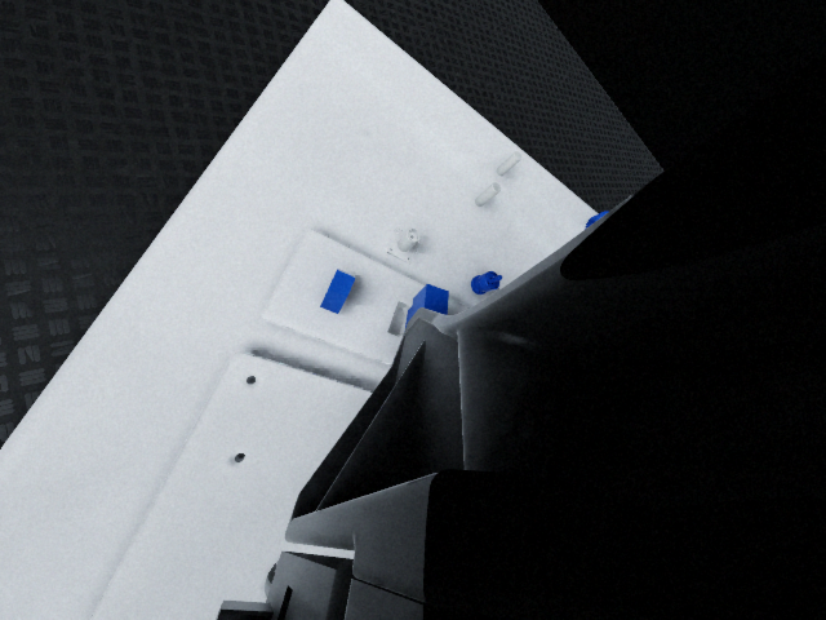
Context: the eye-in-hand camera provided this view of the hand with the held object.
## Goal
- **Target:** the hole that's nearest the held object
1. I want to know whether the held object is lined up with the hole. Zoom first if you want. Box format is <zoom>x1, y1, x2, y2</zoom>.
<zoom>340, 240, 470, 370</zoom>
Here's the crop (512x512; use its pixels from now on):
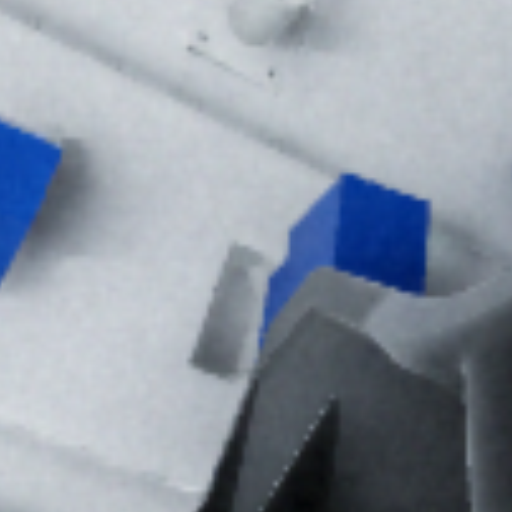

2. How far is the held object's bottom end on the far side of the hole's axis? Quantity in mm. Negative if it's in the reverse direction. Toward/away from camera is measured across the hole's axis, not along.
3.4

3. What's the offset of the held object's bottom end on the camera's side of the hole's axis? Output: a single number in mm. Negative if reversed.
-3.4

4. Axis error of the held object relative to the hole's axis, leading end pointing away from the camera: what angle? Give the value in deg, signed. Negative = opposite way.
-3.7

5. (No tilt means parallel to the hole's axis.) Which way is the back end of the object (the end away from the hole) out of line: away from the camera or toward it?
Away from the camera

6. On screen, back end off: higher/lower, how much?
Higher, 12.6°

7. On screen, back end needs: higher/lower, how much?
Lower, 12.6°
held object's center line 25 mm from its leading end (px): (373, 271)
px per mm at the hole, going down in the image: 7.2
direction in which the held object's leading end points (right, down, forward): [-0.39, 0.37, 0.84]
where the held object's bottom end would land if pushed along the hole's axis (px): (274, 343)
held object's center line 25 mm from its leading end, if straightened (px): (377, 319)
